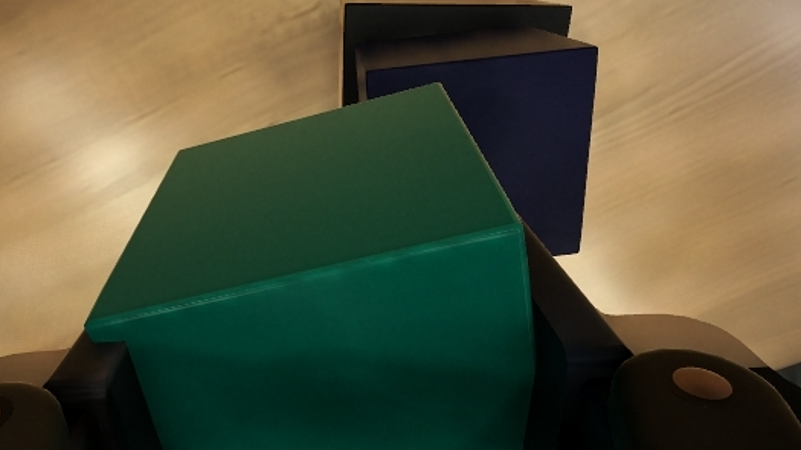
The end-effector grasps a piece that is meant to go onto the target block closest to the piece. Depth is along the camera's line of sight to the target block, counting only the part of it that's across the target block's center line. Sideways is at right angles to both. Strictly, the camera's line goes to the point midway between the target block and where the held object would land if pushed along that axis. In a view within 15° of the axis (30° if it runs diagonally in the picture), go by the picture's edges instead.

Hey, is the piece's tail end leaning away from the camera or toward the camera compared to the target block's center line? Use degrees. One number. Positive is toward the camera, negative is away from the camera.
-6
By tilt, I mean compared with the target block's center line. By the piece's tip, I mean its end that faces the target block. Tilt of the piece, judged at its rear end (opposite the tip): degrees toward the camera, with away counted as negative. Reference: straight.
-6°
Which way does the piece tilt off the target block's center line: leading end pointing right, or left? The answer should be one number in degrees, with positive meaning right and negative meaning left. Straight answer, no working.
3
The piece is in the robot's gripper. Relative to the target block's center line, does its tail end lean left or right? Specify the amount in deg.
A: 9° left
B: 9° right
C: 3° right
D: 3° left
D
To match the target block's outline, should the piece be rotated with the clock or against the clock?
with
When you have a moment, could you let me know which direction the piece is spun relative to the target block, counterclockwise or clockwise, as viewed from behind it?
Counterclockwise
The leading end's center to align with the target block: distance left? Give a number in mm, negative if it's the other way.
-30.5
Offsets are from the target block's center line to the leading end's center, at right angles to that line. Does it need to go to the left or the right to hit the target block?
right
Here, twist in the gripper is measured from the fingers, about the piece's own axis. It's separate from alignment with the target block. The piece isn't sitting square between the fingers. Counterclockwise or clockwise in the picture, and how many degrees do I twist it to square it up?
Clockwise, 11°
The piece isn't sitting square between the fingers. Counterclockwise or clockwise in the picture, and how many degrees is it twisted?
Counterclockwise, 11°
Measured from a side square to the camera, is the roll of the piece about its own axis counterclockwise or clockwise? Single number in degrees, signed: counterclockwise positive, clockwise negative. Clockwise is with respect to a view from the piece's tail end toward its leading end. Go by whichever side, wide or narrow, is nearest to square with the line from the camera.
12
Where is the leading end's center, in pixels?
(341, 231)
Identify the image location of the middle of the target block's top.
(480, 169)
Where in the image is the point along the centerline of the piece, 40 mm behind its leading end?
(350, 400)
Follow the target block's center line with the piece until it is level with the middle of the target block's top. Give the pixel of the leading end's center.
(338, 178)
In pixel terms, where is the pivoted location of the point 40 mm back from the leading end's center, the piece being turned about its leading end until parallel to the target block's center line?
(351, 371)
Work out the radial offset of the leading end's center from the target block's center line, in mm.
32.7 mm
